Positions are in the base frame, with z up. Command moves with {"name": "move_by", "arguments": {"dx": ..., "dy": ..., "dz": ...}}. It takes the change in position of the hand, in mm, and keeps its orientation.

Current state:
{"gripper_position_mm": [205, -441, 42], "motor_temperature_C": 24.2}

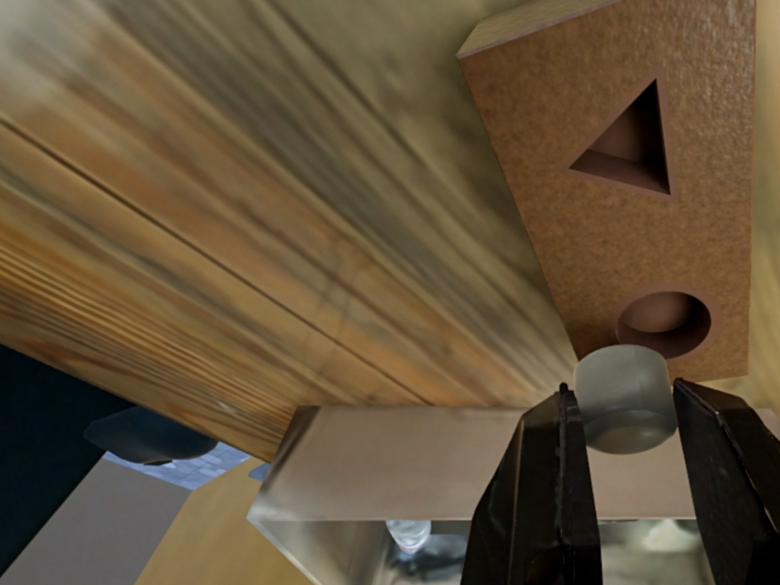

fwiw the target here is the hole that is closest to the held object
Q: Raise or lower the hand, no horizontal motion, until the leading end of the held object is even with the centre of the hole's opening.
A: {"name": "move_by", "arguments": {"dx": 0, "dy": 0, "dz": -13}}

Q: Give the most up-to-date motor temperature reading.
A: 24.2 C
